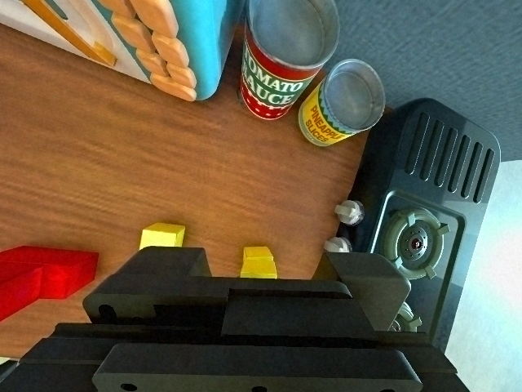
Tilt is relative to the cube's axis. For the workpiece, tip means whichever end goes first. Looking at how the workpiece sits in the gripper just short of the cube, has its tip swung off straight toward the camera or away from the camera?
Its tip has swung 8° away from the camera.

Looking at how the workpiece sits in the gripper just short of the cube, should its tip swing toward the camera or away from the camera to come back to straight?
Its tip should swing 8° toward the camera.

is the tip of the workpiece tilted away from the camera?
yes

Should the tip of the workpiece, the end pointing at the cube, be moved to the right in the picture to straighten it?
No

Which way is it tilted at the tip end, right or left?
right

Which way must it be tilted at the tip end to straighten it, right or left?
left

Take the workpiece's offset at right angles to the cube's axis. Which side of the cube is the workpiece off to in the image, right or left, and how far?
Left, 2.6 mm
